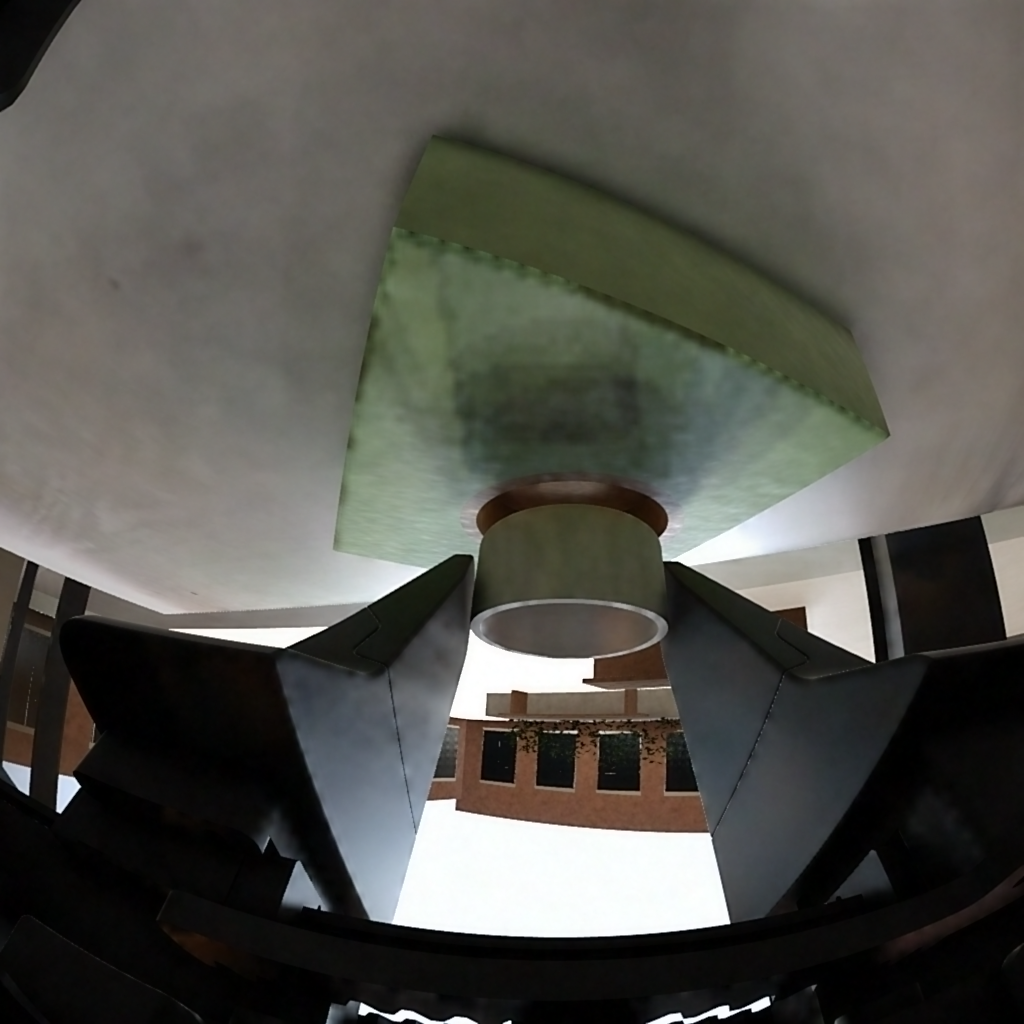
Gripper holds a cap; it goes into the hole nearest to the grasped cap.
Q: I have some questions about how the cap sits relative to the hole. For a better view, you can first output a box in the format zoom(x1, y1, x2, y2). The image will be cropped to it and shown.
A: zoom(400, 400, 720, 720)
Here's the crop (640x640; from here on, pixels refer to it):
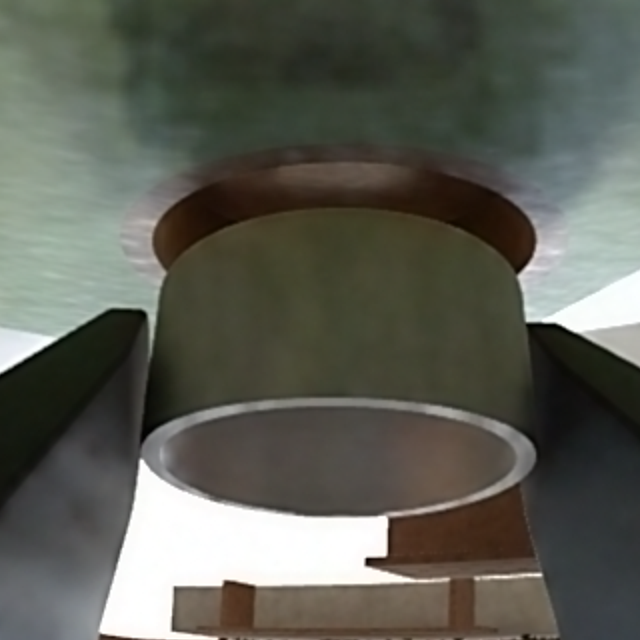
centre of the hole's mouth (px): (345, 257)
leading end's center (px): (342, 292)
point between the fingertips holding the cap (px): (315, 362)
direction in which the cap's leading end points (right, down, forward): [0.07, -0.86, 0.50]
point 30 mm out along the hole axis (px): (339, 539)
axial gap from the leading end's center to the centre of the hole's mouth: 4.0 mm
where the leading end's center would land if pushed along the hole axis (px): (342, 257)
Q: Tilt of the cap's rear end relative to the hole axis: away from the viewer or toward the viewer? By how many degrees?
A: 5° toward
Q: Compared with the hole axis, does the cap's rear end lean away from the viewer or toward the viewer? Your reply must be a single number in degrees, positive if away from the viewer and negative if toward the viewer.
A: -5
